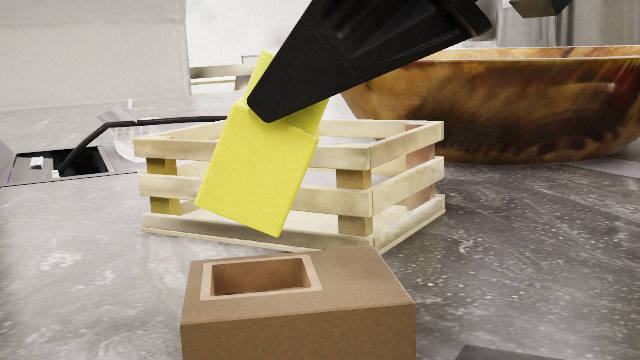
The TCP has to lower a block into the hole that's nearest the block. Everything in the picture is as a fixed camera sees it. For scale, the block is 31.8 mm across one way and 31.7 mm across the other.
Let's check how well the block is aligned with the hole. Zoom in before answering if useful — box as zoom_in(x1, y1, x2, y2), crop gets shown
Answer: zoom_in(70, 30, 390, 350)
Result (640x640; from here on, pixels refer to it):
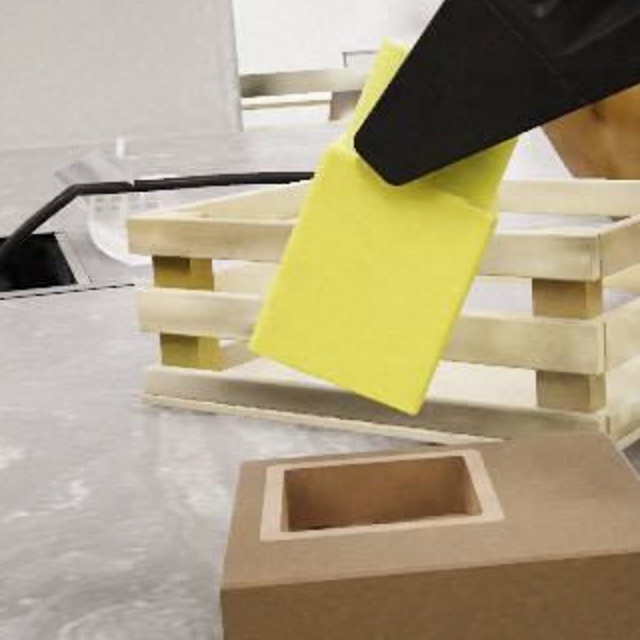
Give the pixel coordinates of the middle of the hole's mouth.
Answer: (378, 491)
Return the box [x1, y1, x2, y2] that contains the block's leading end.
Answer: [246, 310, 426, 417]
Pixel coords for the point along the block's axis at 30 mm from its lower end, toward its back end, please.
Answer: (401, 211)
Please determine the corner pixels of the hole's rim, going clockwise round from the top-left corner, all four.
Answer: (284, 469), (463, 455), (484, 515), (279, 533)
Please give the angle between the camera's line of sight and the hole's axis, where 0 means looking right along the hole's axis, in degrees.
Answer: 71 degrees
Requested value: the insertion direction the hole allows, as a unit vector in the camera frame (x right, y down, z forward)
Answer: [0.04, 0.98, 0.20]
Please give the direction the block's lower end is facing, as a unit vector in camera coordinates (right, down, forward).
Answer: [-0.38, 0.90, 0.19]
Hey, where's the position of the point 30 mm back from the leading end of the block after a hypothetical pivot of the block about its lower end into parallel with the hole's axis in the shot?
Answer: (331, 199)
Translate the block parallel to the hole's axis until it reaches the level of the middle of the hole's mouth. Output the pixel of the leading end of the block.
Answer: (351, 496)
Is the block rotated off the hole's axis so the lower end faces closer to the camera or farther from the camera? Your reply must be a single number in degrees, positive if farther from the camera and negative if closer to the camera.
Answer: 4
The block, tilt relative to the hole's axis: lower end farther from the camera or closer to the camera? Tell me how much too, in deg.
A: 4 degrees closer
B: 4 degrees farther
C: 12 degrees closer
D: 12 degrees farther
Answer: B
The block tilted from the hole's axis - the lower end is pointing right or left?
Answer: Left
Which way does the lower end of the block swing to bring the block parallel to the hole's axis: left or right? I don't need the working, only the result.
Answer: Right
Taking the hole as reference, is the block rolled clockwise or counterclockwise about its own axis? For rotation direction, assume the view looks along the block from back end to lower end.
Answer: Clockwise
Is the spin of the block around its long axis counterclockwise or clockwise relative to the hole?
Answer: Clockwise
